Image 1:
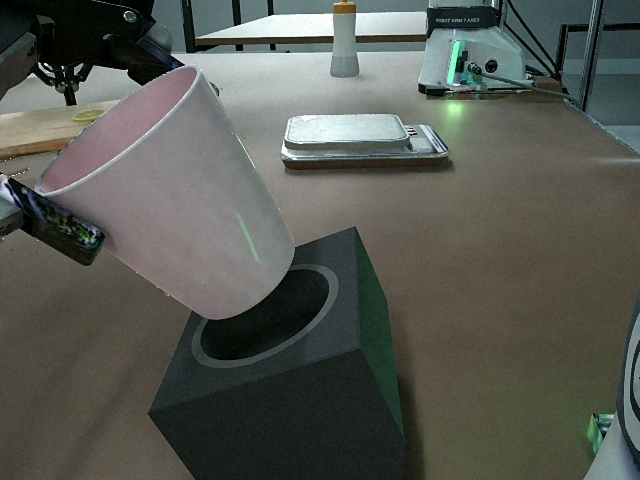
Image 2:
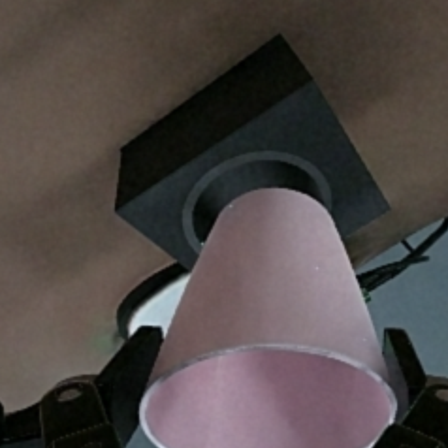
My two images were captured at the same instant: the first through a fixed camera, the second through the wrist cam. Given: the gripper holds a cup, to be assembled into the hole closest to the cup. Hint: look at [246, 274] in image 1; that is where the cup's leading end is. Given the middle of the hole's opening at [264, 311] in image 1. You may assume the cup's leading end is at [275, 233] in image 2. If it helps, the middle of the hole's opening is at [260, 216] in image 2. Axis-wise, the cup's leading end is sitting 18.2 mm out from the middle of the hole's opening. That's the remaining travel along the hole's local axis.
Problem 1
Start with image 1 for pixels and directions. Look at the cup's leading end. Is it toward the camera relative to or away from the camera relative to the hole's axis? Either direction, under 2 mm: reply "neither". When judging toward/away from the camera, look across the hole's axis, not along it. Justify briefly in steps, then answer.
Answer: Image 1: leading end at [246, 274], hole at [264, 311]
Image 2: leading end at [275, 233], hole at [260, 216]
Let g be the gap along the axis, d the offset away from image 1's camera, and s the offset to the right in image 1
s ≈ 0.8 mm
In image 1 it looks 18.6 mm out along the axis: 0.89 g + 0.47 d = 18.6
In image 2 it looks 9.5 mm out along the axis: 0.65 g - 0.52 d + 0.55 s = 9.5
Solving: g = 18.1 mm, d = 5.2 mm
Final answer: Away

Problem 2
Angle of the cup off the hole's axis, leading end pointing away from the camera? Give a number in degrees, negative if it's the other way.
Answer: 7

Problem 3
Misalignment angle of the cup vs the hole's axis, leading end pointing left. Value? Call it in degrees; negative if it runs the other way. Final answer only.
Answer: -11
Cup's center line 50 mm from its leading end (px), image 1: [175, 193]
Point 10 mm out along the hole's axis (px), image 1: [254, 293]
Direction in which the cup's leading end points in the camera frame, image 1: [0.50, 0.68, 0.53]
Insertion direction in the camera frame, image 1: [0.39, 0.83, 0.40]
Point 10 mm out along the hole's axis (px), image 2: [264, 229]
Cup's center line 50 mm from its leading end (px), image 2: [273, 326]
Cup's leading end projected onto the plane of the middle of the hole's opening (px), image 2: [267, 209]
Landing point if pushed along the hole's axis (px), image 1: [263, 305]
